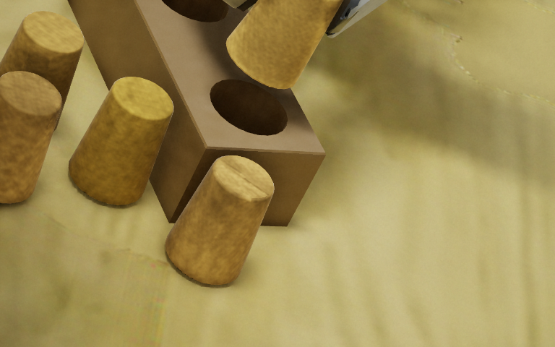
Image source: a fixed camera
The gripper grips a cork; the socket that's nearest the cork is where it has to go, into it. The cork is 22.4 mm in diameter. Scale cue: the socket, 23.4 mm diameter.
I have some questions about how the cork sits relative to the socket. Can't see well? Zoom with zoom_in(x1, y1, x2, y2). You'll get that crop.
zoom_in(110, 0, 340, 230)
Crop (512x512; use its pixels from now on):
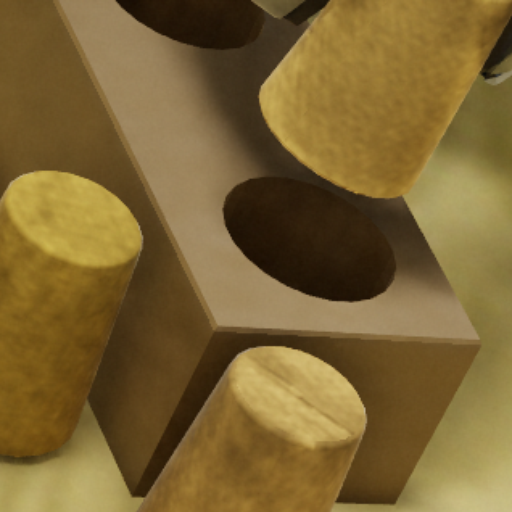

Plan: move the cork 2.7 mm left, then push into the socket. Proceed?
Not yet. That move goes the wrong way. Tilt the cork's top 7° left and 7° towards the camera, pivoting on its bottom. Shift the cork 2.7 mm right. Then guide it straight in.

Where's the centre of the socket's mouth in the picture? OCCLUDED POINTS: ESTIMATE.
[309, 238]

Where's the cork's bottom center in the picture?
[334, 140]

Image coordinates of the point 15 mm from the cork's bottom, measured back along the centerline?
[397, 48]

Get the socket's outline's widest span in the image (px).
188

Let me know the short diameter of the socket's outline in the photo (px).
104

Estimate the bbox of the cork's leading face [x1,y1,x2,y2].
[255, 80, 412, 201]

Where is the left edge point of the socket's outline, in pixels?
[226, 196]

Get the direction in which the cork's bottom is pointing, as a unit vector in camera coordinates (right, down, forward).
[-0.51, 0.72, 0.46]

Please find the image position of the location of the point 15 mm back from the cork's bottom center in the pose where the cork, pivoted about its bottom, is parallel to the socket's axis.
[381, 47]

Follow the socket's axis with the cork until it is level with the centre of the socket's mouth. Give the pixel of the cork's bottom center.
[290, 229]

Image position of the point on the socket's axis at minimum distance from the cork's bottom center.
[354, 149]

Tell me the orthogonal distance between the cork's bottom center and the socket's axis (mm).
2.7
